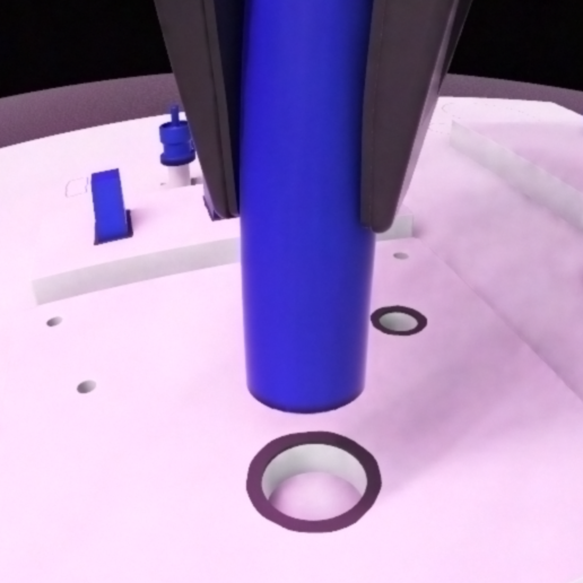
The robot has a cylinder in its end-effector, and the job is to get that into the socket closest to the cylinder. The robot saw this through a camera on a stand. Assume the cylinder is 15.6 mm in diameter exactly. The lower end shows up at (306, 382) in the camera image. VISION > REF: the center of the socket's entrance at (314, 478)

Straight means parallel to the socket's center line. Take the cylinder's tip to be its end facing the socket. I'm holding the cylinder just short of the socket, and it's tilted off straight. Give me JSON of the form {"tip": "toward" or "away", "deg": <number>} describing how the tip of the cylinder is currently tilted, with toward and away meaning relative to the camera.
{"tip": "toward", "deg": 7}
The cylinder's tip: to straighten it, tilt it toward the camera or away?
Away, by 7°.
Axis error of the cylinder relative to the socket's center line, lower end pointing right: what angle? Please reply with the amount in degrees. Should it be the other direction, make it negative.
-1
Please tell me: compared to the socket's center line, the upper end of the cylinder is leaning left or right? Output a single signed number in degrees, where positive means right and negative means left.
1
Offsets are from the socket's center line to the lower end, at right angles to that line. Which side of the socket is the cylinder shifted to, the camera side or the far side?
The camera side, 3.5 mm.
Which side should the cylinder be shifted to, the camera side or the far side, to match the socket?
The far side, 3.5 mm.
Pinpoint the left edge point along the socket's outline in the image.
(260, 480)
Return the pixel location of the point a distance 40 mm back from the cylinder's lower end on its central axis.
(317, 59)
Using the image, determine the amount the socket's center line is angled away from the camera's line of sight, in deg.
42 deg
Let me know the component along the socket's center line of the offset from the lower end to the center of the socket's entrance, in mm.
22.7 mm
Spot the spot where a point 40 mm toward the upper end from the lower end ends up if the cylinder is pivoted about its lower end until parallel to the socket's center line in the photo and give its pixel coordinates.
(307, 63)
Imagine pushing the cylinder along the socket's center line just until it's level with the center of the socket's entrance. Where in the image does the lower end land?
(310, 495)
